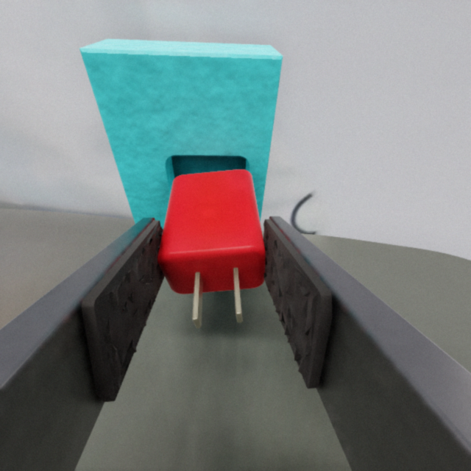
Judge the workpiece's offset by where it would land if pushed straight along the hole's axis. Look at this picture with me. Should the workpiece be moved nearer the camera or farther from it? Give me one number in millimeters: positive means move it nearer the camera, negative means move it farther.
+3.0 mm

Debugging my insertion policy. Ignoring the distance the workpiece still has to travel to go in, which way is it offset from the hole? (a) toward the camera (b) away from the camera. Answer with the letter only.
b

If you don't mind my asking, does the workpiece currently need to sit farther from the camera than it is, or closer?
closer

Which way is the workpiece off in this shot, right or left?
It's off to the right.

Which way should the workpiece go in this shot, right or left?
It should go left.

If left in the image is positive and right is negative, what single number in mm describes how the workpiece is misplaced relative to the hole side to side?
-3.2 mm

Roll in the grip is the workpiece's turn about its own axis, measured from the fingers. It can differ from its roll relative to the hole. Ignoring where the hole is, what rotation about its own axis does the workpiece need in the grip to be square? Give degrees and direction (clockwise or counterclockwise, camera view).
7° clockwise

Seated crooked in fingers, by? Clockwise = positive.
-7°

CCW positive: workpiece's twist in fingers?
+7°

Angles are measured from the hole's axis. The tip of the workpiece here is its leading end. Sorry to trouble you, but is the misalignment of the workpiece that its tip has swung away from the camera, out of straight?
No

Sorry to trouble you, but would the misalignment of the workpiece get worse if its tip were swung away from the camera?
No

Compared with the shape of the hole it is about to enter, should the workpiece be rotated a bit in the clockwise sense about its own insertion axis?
Yes
